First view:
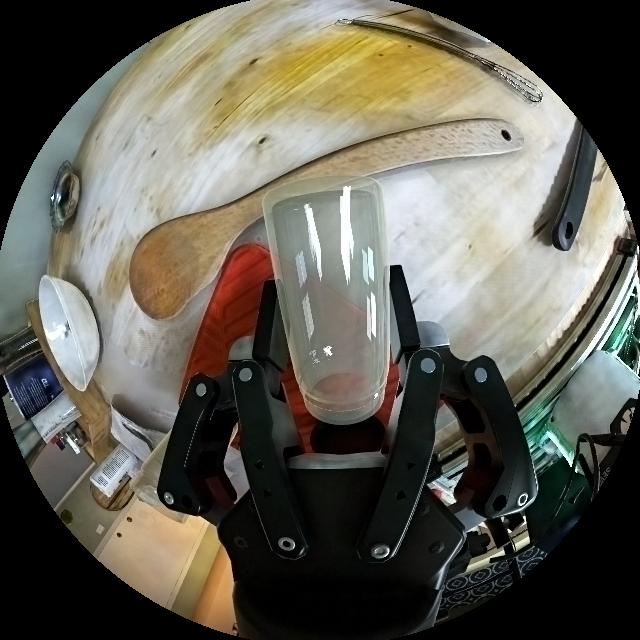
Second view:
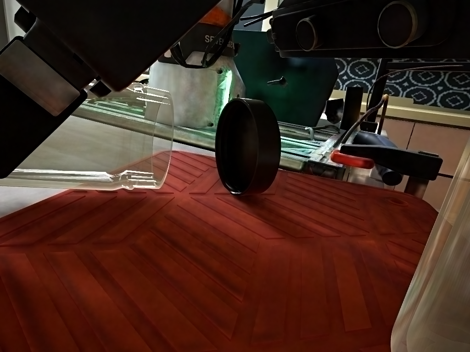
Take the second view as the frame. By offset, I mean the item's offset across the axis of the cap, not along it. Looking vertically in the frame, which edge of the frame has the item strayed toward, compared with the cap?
The top edge
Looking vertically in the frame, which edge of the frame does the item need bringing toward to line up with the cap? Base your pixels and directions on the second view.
The bottom edge
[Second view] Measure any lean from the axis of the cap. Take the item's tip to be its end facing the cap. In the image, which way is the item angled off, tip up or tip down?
Tip down
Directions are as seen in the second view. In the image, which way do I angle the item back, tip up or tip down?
Tip up
